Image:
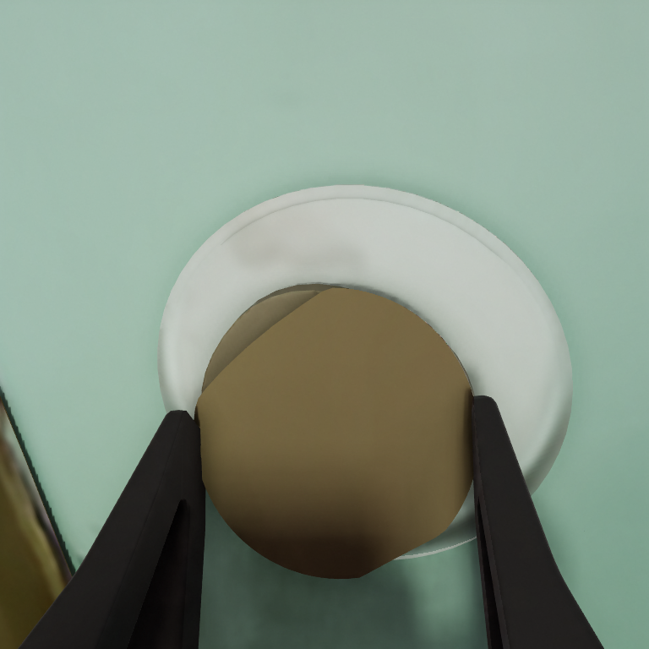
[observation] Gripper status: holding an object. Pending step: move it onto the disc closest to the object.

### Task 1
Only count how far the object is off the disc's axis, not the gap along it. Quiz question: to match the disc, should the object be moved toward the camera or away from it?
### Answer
Away from it
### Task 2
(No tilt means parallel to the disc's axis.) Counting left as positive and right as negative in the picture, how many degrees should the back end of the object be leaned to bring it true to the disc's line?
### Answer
-8°
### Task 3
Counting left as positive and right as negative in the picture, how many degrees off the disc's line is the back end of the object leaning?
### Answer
8°
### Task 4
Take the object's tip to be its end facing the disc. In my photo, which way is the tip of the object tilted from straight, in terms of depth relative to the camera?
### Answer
Away from the camera
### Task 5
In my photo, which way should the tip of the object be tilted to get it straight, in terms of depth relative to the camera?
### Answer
Toward the camera
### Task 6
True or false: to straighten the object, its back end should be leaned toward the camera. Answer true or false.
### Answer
false
